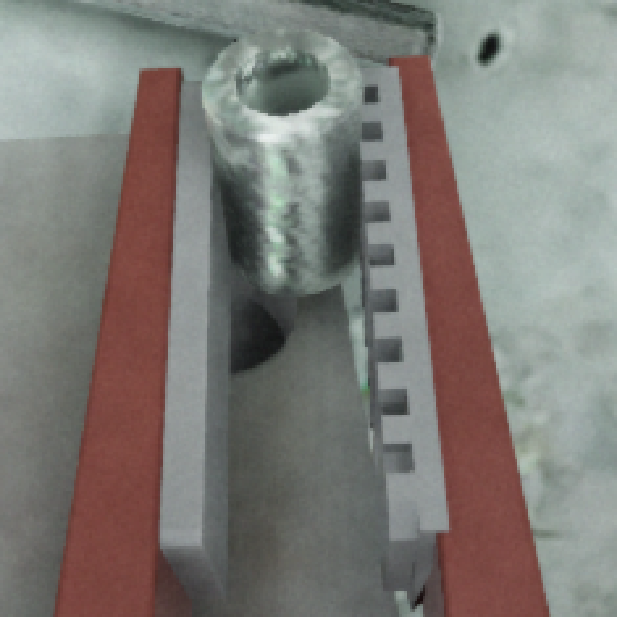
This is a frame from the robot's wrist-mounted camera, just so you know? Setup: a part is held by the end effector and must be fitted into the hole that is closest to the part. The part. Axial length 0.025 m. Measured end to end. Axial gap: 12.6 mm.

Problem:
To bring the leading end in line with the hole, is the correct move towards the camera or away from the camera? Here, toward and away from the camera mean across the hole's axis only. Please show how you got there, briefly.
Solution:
Leading end at [295, 245], hole at [214, 304]
Gap along the axis ≈ 12.6 mm
Pushed straight in, it lands at [288, 300]
Its miss has a component of 8.9 px away from the camera
Scale that way ≈ 8.18 px/mm
Offset = 8.9 / 8.18 = 1.1 mm
Final answer: Towards

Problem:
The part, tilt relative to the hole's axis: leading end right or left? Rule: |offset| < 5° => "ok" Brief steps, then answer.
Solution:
Leading end at [295, 245]
20 mm back along its center line: [285, 120]
If it were straight, that would be at [311, 134]
The difference has a component of 26.6 px left
At about 11.39 px/mm, that's 26.6 / 11.39 = 2.3 mm
Its back end leans asin(2.3 / 20) = 7° that way, so its leading end points right
Final answer: Right

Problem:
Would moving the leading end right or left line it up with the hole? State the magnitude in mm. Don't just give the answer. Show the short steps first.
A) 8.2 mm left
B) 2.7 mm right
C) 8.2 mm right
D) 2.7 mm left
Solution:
Leading end at [295, 245], hole at [214, 304]
Gap along the axis ≈ 12.6 mm
Pushed straight in, it lands at [288, 300]
Its miss has a component of 73.5 px right
Scale that way ≈ 8.94 px/mm
Offset = 73.5 / 8.94 = 8.2 mm
Final answer: A

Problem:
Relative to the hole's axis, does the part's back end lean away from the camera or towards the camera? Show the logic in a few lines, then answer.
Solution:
Leading end at [295, 245]
20 mm back along its center line: [285, 120]
If it were straight, that would be at [311, 134]
The difference has a component of 12.8 px away from the camera
At about 9.26 px/mm, that's 12.8 / 9.26 = 1.4 mm
Its back end leans asin(1.4 / 20) = 4° that way, so its leading end points towards the camera
Final answer: Away

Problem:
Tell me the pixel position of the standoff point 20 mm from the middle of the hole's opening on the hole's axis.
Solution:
[215, 212]

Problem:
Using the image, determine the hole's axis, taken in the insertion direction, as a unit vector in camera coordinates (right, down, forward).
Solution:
[-0.07, 0.60, 0.80]

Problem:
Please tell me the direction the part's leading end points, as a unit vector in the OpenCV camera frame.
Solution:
[0.05, 0.66, 0.75]
